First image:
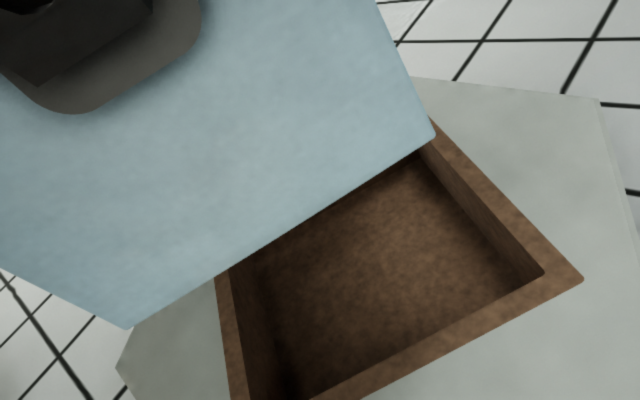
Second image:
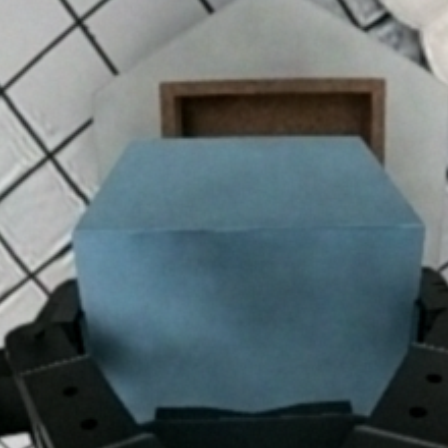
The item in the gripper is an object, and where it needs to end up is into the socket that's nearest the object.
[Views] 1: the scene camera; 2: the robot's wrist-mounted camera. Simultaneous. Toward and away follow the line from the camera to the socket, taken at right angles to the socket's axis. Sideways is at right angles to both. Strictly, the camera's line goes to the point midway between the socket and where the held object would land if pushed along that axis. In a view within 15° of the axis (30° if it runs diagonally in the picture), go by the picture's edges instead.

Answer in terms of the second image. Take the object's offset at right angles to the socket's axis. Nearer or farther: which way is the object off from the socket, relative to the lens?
Farther

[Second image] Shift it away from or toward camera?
Toward

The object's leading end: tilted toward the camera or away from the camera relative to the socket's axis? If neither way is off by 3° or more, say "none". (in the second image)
Toward

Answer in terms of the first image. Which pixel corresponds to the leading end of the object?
[246, 141]

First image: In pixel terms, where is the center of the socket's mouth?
[343, 239]

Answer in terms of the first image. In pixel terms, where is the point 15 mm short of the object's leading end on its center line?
[206, 97]

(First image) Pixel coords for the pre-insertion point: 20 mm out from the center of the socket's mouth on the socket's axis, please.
[313, 195]

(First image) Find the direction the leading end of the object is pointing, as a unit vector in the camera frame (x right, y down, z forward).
[0.47, 0.57, 0.67]

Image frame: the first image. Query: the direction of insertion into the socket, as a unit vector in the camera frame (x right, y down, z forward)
[0.41, 0.61, 0.67]

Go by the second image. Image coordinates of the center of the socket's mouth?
[274, 188]

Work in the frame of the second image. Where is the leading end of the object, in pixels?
[247, 241]

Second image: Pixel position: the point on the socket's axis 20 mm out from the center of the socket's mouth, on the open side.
[277, 203]

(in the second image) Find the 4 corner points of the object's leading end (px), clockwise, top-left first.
[129, 139], [360, 135], [348, 329], [148, 334]

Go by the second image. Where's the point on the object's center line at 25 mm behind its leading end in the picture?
[248, 277]

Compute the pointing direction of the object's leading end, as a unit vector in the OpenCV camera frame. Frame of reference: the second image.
[-0.03, -0.40, 0.91]

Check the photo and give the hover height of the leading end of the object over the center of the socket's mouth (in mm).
36.7 mm

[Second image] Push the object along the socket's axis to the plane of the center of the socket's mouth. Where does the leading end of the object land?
[246, 208]

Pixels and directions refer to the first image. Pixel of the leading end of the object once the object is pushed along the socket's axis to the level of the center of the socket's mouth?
[309, 226]
